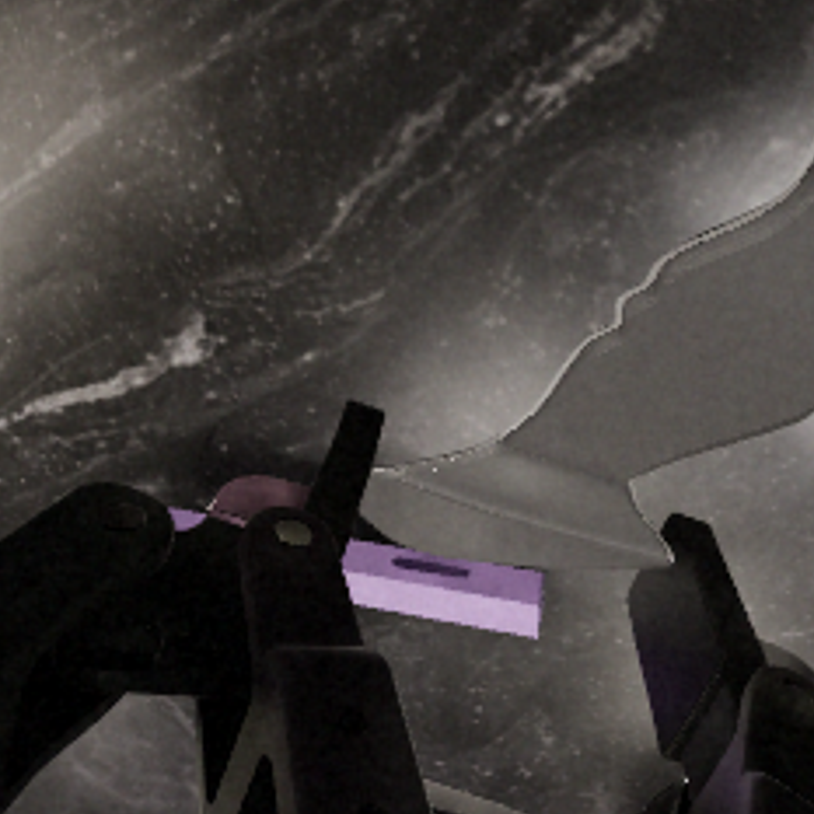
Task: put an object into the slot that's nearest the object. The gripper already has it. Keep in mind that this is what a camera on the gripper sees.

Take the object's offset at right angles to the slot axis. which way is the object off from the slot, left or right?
left
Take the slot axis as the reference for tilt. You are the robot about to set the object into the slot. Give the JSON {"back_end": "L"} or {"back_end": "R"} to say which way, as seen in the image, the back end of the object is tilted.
{"back_end": "R"}
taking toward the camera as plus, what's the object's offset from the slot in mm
-4.9 mm
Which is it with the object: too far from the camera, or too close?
Too far from the camera, 4.9 mm.
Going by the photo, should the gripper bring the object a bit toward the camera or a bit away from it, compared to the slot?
A bit toward the camera, 4.9 mm.
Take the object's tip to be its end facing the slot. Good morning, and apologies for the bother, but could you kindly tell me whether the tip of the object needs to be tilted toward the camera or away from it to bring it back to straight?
Toward
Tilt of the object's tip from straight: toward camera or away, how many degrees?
Away, 19°
